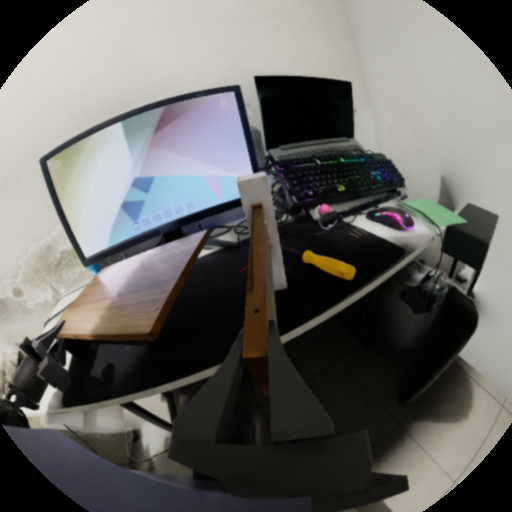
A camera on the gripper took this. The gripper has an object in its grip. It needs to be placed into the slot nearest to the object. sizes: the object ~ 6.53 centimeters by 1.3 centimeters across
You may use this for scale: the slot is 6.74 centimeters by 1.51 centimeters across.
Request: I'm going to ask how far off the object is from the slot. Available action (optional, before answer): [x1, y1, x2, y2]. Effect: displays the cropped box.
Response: [160, 190, 390, 420]
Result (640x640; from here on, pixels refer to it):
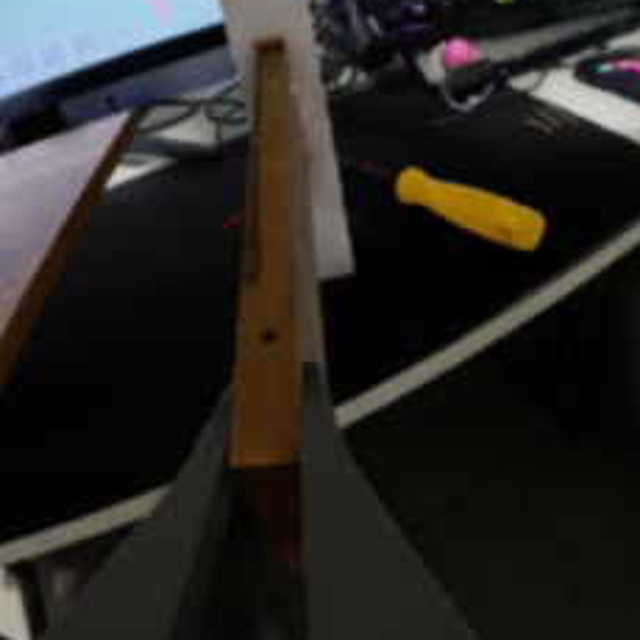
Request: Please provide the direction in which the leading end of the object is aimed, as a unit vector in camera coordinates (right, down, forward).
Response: [0.01, -0.54, 0.84]
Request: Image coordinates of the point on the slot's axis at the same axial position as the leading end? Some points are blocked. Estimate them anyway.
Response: (283, 111)
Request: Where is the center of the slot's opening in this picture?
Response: (282, 105)
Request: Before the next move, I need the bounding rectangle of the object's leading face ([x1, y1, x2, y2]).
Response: [257, 48, 308, 169]
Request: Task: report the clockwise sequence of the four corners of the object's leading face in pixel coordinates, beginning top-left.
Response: (257, 53), (284, 48), (308, 165), (283, 169)
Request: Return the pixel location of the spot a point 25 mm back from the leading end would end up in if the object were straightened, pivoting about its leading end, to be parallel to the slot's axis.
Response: (289, 134)
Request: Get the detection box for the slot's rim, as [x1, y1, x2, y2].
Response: [253, 40, 308, 165]
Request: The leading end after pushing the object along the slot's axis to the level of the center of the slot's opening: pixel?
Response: (282, 106)
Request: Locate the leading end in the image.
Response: (283, 112)
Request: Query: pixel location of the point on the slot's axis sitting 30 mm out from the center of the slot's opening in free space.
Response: (288, 131)
